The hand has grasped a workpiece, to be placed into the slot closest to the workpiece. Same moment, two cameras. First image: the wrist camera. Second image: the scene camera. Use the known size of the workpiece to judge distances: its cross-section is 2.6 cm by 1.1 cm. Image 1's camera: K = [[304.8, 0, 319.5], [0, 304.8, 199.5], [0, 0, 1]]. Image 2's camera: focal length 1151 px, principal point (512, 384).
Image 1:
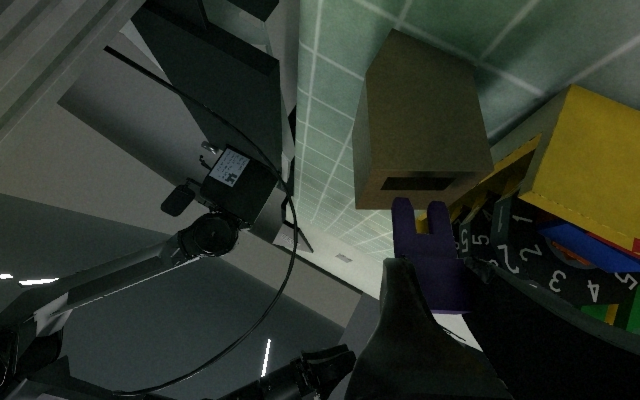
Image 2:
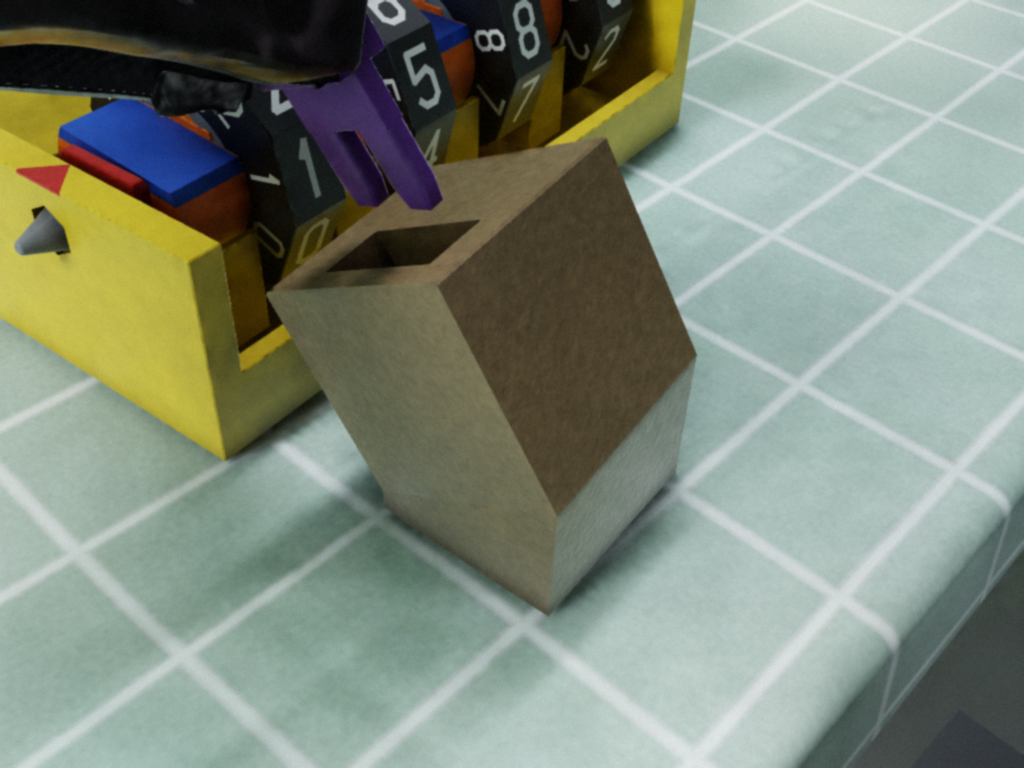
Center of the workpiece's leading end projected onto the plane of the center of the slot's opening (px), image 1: (417, 189)

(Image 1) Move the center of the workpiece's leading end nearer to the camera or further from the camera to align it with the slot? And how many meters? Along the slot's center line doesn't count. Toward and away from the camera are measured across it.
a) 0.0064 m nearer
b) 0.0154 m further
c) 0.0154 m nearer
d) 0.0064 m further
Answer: a

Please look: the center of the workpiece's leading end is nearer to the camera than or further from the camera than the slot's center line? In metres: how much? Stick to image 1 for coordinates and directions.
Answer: Further, 0.0064 m
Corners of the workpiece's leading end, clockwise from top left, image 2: (358, 209), (373, 196), (448, 199), (432, 213)
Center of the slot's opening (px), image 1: (417, 184)
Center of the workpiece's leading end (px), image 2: (401, 204)
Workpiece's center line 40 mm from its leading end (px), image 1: (430, 292)
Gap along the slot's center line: 0.0052 m
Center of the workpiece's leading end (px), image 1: (418, 200)
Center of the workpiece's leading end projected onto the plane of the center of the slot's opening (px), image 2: (414, 229)
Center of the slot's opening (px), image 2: (400, 246)

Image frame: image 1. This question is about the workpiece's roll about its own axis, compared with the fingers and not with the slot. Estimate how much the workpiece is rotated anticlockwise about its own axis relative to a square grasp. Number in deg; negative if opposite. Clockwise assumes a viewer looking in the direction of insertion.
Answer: -8.5
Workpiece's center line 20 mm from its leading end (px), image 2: (343, 107)
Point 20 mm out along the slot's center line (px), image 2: (346, 144)
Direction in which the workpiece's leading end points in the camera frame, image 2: [0.44, 0.74, 0.51]

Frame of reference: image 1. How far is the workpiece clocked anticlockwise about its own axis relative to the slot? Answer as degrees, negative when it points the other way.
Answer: -8.4

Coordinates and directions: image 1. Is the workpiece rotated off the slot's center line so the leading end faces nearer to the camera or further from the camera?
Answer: Further

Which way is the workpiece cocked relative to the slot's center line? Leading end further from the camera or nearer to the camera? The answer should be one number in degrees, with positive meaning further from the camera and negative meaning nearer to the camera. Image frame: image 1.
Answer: 6.0
